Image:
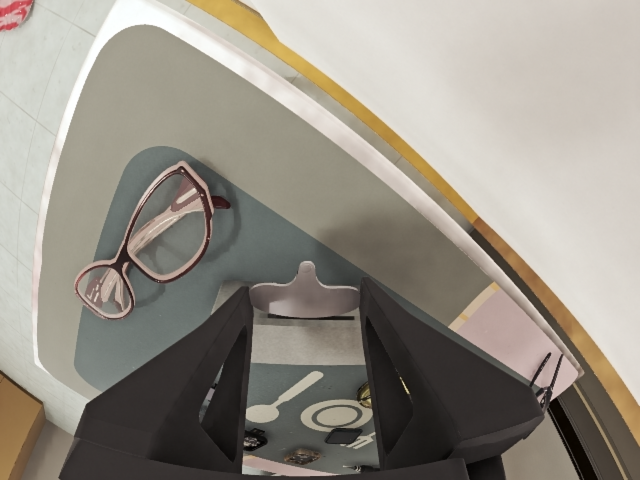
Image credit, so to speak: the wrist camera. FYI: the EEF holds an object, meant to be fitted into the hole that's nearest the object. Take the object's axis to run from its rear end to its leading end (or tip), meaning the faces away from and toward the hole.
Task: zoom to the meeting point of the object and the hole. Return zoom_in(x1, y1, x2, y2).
zoom_in(180, 200, 410, 430)
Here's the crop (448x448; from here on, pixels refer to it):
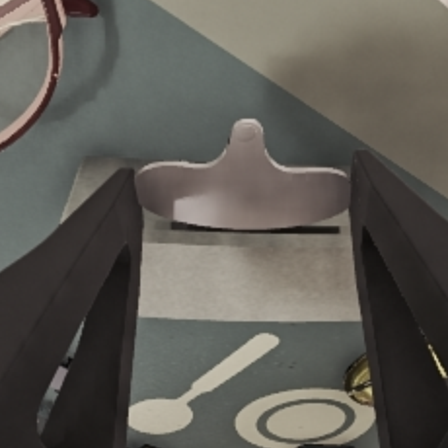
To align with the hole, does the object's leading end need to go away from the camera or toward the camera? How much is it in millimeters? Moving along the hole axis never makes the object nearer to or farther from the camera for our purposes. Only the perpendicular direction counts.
25 mm away
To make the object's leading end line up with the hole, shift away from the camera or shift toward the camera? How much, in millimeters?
25 mm away
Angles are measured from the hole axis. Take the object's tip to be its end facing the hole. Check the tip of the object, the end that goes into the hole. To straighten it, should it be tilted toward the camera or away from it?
Toward the camera
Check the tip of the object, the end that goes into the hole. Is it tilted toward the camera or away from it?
Away from it
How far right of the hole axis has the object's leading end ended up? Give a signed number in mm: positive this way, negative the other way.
-4
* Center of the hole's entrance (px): (255, 229)
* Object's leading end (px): (239, 227)
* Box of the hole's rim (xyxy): [169, 222, 341, 234]
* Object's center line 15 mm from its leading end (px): (243, 173)
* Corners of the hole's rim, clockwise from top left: (170, 222), (339, 226), (341, 234), (169, 229)
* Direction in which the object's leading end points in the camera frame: [-0.09, 0.84, 0.53]
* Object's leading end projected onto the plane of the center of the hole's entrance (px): (236, 301)
